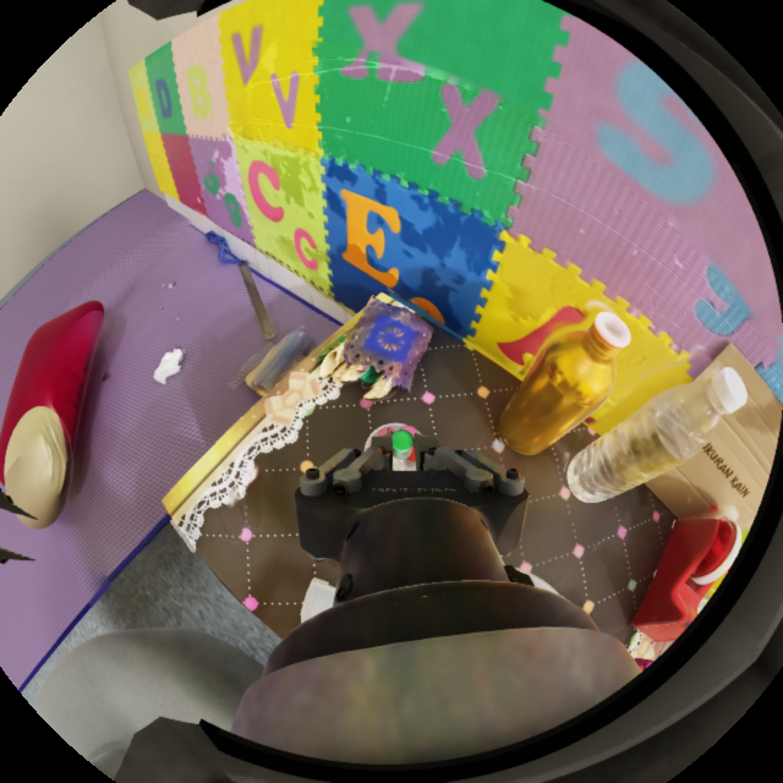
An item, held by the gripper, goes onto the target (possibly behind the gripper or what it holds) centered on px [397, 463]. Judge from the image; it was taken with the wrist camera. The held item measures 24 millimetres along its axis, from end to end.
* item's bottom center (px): (400, 449)
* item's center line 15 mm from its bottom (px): (401, 443)
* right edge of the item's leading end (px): (411, 451)
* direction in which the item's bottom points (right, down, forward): [-0.02, 0.44, 0.90]
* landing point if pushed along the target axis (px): (398, 461)
